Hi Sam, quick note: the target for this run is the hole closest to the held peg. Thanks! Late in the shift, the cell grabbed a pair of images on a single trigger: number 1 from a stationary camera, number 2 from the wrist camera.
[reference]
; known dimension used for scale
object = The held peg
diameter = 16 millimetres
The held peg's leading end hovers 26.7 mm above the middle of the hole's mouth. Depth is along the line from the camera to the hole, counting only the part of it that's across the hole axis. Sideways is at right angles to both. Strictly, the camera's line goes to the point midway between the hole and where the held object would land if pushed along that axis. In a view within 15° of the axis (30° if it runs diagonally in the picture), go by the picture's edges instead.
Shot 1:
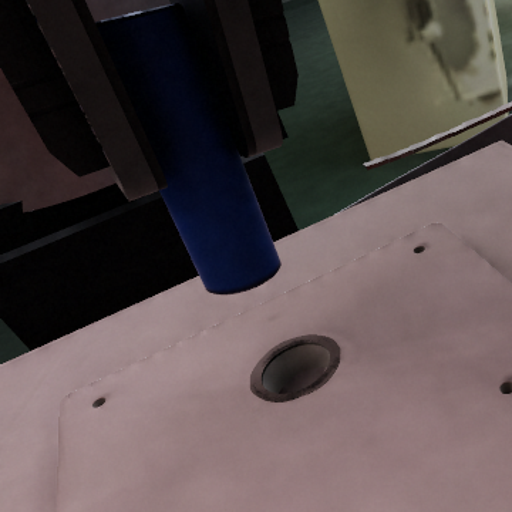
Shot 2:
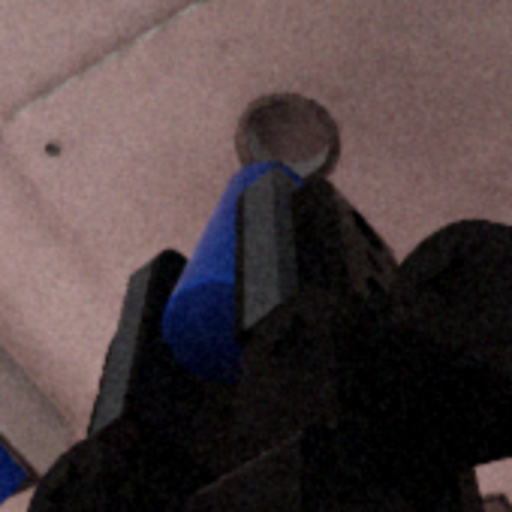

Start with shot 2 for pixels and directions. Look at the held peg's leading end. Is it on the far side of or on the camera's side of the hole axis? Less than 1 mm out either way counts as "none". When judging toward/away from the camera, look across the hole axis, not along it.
none
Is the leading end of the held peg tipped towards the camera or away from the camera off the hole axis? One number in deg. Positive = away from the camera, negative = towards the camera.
8
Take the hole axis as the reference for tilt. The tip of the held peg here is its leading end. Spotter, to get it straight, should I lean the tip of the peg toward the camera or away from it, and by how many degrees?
Toward the camera, 8°
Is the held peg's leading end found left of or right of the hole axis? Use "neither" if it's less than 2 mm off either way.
neither
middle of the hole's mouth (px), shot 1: [295, 367]
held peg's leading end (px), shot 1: [244, 276]
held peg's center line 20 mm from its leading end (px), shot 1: [205, 184]
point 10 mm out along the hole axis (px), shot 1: [278, 335]
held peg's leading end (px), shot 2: [267, 202]
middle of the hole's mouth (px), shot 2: [287, 143]
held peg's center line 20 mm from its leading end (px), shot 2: [252, 245]
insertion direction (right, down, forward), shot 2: [0.12, -0.47, 0.87]
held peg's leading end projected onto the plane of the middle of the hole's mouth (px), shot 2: [285, 143]
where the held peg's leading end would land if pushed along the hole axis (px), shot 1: [294, 366]
